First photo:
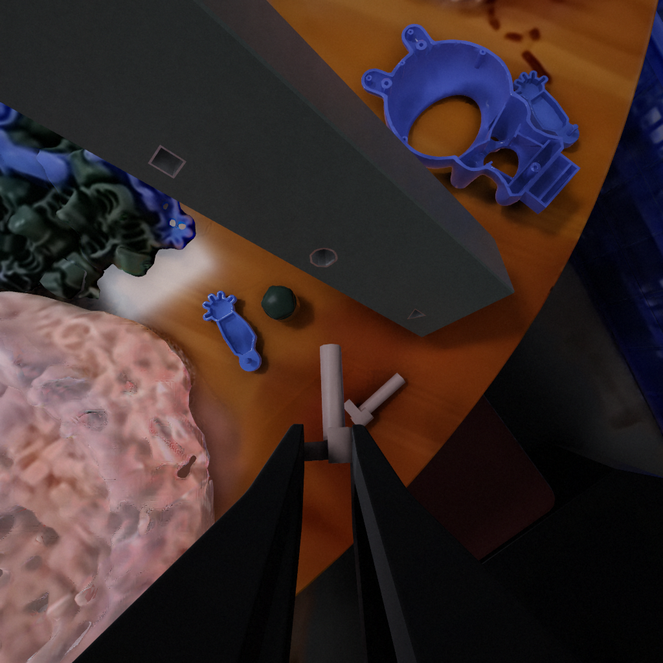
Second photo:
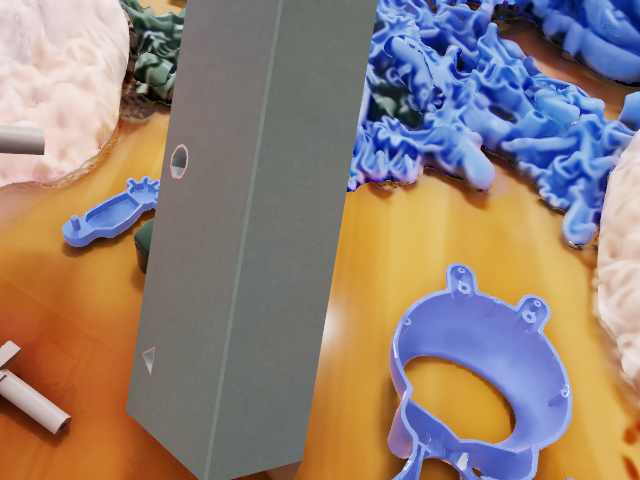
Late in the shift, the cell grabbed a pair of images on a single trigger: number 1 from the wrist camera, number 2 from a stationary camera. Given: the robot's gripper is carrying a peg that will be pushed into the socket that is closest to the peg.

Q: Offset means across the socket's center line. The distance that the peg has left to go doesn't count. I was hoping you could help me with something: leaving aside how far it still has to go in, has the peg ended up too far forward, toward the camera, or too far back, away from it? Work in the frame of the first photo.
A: back
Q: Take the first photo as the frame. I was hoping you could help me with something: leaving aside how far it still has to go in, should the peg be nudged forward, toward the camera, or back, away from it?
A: forward
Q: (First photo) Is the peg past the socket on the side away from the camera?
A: Yes
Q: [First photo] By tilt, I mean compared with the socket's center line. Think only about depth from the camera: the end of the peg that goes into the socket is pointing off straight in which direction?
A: Toward the camera
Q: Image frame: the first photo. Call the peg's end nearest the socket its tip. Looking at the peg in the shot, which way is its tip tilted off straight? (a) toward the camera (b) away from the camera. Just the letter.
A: a
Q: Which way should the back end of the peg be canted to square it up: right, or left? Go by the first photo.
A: It should be canted right.
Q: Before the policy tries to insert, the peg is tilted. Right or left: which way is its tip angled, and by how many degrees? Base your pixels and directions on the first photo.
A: Right, 2 degrees
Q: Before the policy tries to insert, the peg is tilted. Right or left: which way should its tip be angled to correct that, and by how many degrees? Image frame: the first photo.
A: Left, 2 degrees
